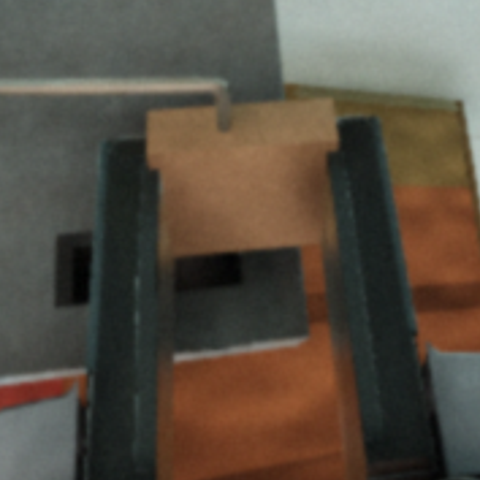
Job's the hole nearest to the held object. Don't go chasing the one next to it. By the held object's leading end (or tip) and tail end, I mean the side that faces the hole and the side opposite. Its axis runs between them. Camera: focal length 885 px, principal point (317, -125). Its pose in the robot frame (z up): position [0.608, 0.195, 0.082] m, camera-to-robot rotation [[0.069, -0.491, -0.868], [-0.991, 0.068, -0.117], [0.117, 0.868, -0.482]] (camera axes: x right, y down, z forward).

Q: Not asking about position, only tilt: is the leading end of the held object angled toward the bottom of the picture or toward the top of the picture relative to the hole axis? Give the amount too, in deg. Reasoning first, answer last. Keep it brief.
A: Leading end at (245, 229)
30 mm back along its center line: (241, 97)
If it were straight, that would be at (245, 187)
The difference has a component of 92.8 px toward the top of the picture
At about 9.77 px/mm, that's 92.8 / 9.77 = 9.5 mm
Its tail end leans asin(9.5 / 30) = 18° that way, so its leading end points toward the bottom of the picture
Final answer: Down, 18 degrees
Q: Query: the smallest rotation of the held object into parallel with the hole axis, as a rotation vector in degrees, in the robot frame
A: [0, -19, 1]
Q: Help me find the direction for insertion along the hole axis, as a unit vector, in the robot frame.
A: [-1.00, 0.00, 0.00]
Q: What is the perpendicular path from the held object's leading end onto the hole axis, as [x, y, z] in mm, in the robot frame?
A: [0.0, 13.2, 1.5]
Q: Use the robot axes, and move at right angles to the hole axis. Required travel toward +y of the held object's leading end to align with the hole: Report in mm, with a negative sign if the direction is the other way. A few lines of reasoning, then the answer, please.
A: Move to the right ≈ -12.9 mm, along [0.00, -0.99, 0.12]
Move toward the bottom of the picture ≈ 3.0 mm, along [0.00, 0.12, 0.99]
y: -12.9 × -0.99 + 3.0 × 0.12 = 13.1 mm
Final answer: 13.1
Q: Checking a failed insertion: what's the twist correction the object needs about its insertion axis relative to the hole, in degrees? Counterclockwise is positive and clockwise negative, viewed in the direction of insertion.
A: 2°
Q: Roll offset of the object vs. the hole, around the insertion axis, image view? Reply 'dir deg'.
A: cw 2
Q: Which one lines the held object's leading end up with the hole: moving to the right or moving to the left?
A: Left
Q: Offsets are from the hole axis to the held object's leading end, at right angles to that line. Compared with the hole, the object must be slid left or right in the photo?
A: Left
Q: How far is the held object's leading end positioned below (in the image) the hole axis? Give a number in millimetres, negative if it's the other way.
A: -3.0
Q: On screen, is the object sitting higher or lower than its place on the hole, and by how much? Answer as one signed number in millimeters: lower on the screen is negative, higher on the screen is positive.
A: +3.0 mm
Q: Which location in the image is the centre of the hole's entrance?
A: (148, 259)
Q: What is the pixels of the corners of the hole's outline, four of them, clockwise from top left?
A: (56, 235), (237, 213), (242, 284), (54, 308)
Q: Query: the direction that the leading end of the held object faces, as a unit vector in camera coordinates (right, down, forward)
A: [-0.04, 0.74, 0.67]
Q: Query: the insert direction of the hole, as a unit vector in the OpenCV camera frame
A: [-0.07, 0.49, 0.87]
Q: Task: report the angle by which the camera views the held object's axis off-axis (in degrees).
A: 26 degrees
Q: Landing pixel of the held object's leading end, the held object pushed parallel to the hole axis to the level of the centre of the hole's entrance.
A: (245, 236)
